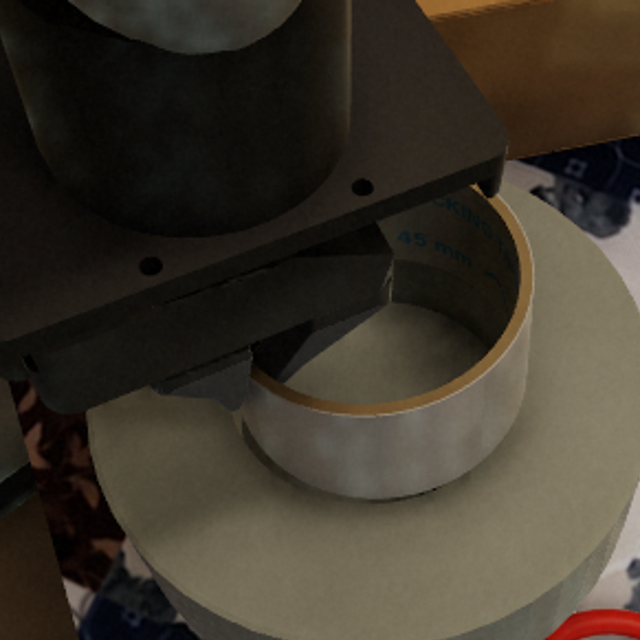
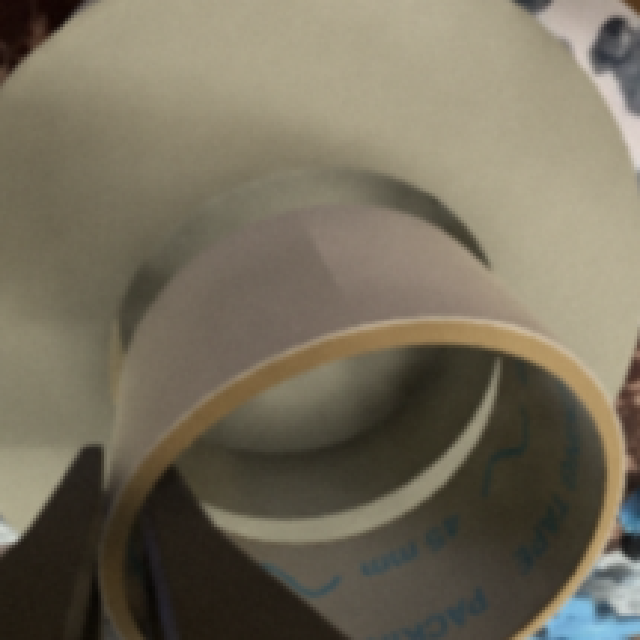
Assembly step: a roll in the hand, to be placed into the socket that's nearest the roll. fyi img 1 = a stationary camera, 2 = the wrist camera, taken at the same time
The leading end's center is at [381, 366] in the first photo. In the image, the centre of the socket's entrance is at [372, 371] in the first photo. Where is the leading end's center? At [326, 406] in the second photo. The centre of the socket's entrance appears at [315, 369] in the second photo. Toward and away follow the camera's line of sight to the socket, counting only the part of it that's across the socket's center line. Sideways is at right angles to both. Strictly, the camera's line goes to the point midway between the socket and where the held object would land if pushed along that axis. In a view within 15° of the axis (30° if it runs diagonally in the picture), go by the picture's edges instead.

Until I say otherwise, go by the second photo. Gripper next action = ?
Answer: Shift the roll 4.2 mm to the near side. Then guide it straight in.
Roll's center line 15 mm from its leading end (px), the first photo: [378, 338]
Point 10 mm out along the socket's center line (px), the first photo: [370, 353]
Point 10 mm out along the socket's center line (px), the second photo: [324, 396]
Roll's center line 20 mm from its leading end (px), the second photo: [347, 468]
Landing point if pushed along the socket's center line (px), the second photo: [318, 385]
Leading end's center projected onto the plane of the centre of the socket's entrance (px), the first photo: [383, 380]
